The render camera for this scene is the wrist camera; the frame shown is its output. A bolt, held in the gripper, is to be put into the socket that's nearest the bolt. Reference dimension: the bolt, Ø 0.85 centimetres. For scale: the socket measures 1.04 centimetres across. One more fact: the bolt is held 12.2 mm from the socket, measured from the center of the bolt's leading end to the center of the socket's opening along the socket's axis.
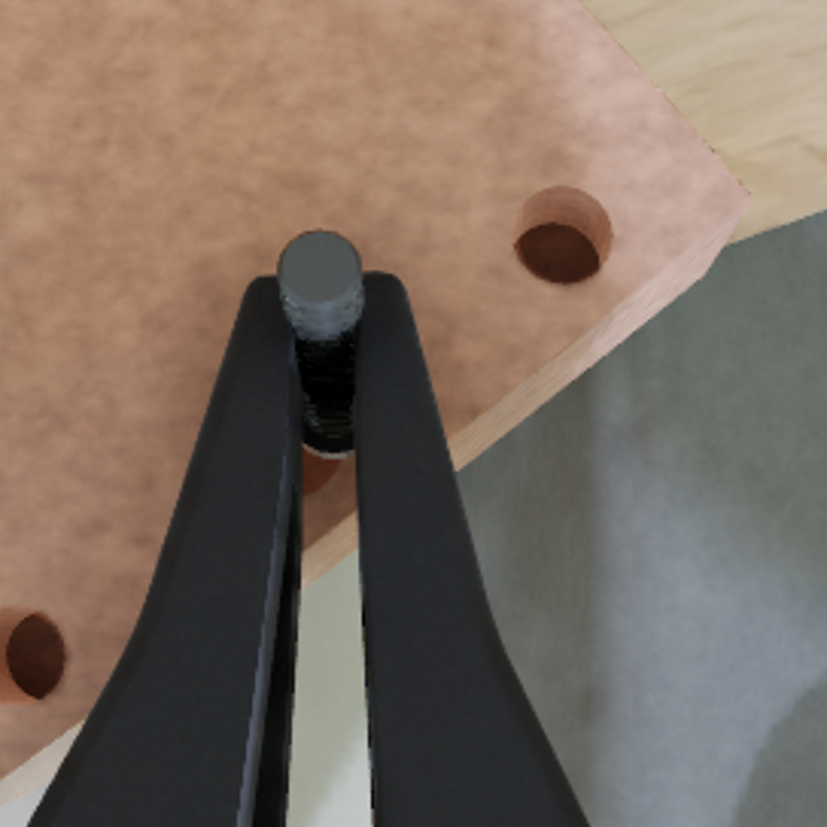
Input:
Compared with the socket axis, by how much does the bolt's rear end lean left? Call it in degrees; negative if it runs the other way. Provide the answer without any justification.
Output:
-3
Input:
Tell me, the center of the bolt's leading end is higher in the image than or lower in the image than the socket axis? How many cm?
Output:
higher, 0.10 cm
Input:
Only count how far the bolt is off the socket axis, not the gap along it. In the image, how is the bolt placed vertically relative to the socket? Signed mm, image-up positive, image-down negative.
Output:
+1.0 mm
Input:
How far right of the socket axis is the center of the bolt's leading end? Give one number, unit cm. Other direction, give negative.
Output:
+0.54
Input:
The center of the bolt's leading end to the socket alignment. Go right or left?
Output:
left
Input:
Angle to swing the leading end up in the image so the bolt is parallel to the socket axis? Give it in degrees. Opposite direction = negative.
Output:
+6
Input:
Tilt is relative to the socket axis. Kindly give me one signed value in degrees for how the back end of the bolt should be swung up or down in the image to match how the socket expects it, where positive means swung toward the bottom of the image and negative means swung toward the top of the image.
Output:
+6°
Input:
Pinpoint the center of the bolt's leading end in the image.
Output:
[335, 418]
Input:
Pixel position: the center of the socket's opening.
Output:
[290, 446]
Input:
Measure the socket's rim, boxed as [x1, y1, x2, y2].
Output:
[238, 395, 342, 498]
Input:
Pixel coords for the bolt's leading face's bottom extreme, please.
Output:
[335, 462]
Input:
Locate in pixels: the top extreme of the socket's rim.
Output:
[290, 395]
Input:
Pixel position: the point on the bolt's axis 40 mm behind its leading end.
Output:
[319, 272]
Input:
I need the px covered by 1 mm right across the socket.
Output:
9.9
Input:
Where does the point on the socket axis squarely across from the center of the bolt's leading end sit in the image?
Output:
[277, 429]
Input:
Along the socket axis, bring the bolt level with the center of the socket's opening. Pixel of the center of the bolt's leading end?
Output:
[344, 435]
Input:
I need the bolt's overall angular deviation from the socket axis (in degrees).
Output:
6°
